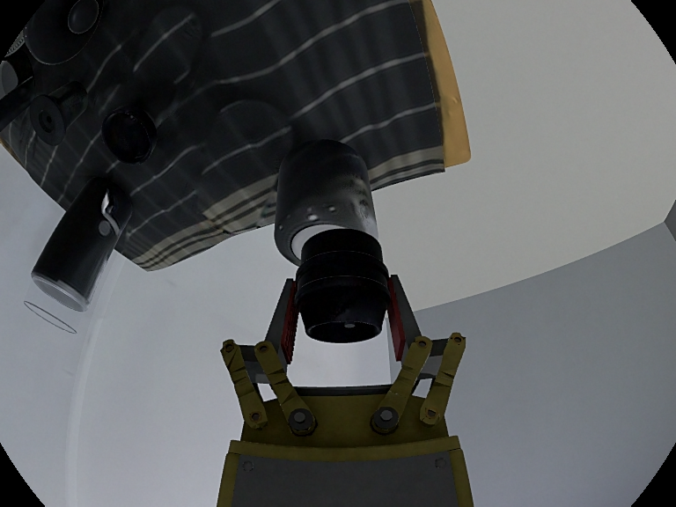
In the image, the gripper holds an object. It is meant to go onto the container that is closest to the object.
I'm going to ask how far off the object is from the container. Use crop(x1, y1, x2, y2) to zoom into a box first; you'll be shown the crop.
crop(210, 160, 420, 370)
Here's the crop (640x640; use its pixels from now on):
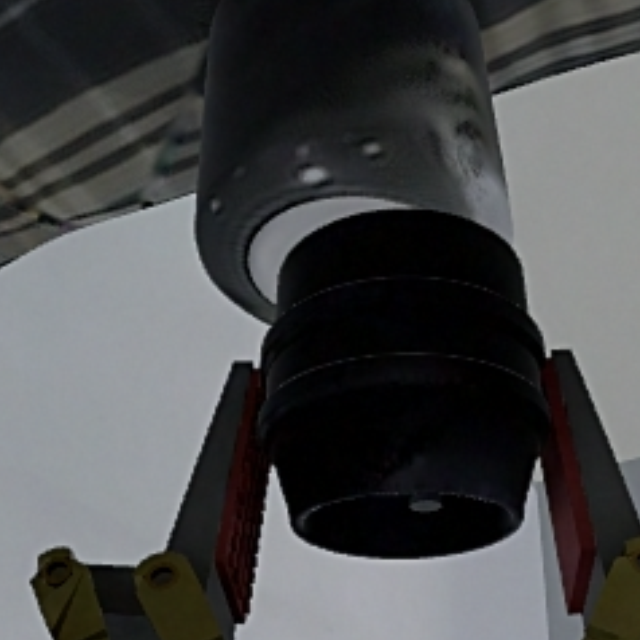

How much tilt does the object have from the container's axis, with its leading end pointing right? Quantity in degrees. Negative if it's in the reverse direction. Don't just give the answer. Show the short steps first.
Leading end at (400, 286)
50 mm back along its center line: (405, 480)
If it were straight, that would be at (403, 478)
The difference has a component of 2.5 px right
At about 4.75 px/mm, that's 2.5 / 4.75 = 0.5 mm
Its tail end leans asin(0.5 / 50) = 1° that way, so its leading end points left
Answer: -1

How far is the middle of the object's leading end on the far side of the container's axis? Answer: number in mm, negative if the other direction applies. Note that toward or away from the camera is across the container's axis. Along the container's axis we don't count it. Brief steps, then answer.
Leading end at (400, 286), container at (353, 269)
Gap along the axis ≈ 1.3 mm
Pushed straight on, it lands at (400, 281)
Its miss has a component of 12.2 px farther from the camera
Scale that way ≈ 2.5 px/mm
Offset = 12.2 / 2.5 = 4.9 mm
Answer: 4.9

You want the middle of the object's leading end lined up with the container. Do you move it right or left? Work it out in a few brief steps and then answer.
Leading end at (400, 286), container at (353, 269)
Gap along the axis ≈ 1.3 mm
Pushed straight on, it lands at (400, 281)
Its miss has a component of 47.0 px right
Scale that way ≈ 4.16 px/mm
Offset = 47.0 / 4.16 = 11.3 mm
Answer: left
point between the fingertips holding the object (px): (403, 386)
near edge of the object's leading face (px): (404, 206)
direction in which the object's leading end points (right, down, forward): [-0.01, -0.82, 0.57]
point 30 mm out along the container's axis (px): (351, 379)
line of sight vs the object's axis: 55 degrees
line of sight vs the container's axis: 53 degrees
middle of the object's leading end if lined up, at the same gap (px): (353, 273)
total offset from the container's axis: 12.3 mm
